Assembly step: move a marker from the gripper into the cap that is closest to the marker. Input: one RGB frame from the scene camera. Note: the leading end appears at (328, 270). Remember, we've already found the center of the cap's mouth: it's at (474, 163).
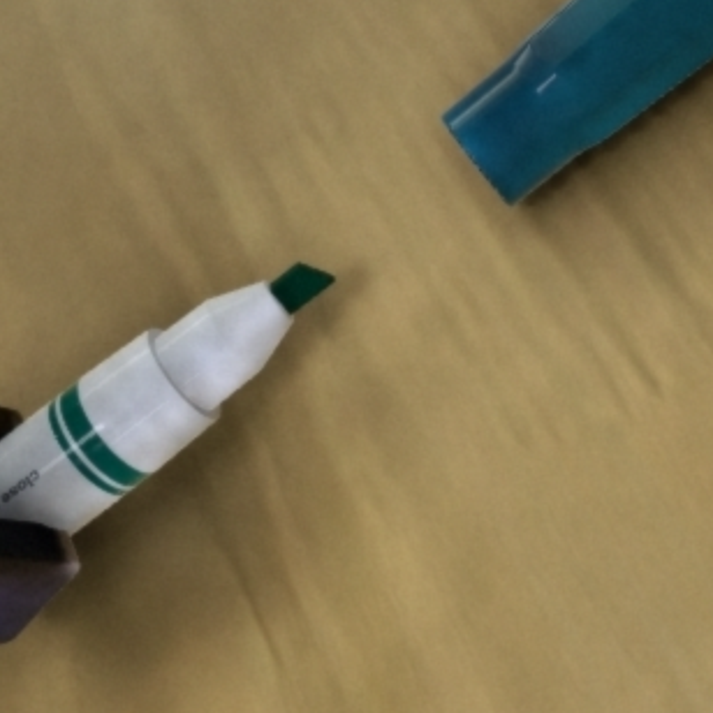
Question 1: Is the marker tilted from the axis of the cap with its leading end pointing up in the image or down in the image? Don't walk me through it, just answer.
down
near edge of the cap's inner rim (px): (475, 162)
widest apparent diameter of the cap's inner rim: 103 px
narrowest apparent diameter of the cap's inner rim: 2 px
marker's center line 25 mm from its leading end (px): (186, 379)
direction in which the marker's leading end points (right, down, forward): [0.77, -0.55, -0.32]
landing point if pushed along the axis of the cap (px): (468, 154)
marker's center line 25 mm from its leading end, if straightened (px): (190, 385)
